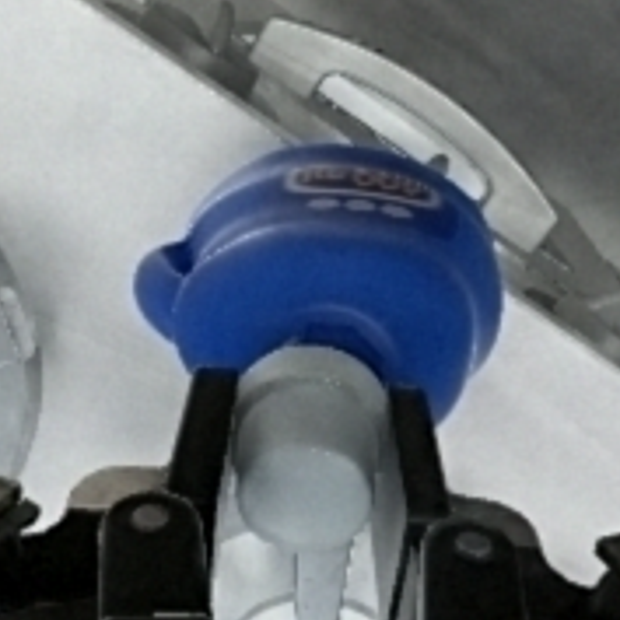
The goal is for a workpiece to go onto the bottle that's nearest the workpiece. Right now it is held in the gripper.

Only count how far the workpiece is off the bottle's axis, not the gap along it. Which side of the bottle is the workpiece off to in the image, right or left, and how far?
Left, 2 mm
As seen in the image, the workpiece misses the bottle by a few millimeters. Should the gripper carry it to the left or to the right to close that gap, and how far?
To the right, 2 mm
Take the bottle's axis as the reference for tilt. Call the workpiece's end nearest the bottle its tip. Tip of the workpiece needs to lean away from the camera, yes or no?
Yes
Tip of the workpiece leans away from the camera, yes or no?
No
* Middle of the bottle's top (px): (325, 392)
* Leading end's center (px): (309, 414)
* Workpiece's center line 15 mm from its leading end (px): (305, 468)
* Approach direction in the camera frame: [0.06, -0.37, 0.93]
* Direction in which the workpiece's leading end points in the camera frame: [0.02, -0.53, 0.85]
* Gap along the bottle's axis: 9 mm
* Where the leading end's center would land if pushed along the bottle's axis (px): (314, 393)
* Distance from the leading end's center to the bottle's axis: 2 mm
